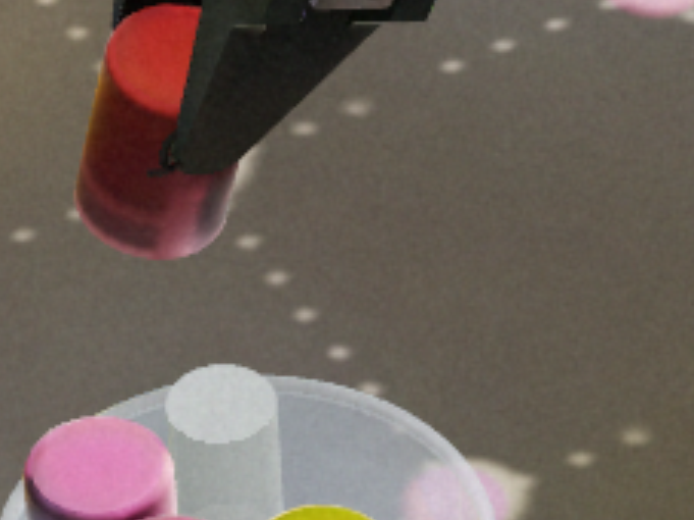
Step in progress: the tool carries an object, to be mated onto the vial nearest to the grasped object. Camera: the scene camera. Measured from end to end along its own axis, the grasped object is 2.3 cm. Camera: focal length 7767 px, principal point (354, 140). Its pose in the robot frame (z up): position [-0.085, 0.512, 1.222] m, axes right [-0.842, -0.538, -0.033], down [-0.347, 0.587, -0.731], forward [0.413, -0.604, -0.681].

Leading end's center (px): (150, 202)
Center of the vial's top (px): (221, 403)
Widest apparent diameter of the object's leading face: 153 px
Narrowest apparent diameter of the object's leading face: 111 px
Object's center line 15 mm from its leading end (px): (171, 109)
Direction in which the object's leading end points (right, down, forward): [-0.17, 0.67, 0.72]
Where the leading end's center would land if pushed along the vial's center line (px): (165, 419)
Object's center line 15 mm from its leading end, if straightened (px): (143, 101)
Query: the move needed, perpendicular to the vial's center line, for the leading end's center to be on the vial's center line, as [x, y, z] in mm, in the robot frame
[-4.0, -5.3, 0.0]
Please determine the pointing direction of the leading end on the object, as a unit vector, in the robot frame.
[0.20, 0.05, -0.98]
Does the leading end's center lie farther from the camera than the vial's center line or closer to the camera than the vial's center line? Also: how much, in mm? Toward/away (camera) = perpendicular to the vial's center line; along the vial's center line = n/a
1.9 mm closer
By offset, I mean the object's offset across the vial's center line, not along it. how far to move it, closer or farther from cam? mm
farther, 1.9 mm
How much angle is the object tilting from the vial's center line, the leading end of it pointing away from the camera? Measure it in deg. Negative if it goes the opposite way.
5
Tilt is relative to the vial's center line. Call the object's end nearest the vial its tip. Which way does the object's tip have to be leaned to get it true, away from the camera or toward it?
Toward
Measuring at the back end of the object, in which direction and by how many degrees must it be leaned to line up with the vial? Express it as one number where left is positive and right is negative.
+11°
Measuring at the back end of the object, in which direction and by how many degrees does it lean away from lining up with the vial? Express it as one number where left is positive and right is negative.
-11°
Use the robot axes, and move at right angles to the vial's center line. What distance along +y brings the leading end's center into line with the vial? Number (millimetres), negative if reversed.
-5.3
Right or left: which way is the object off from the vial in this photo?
It's off to the left.
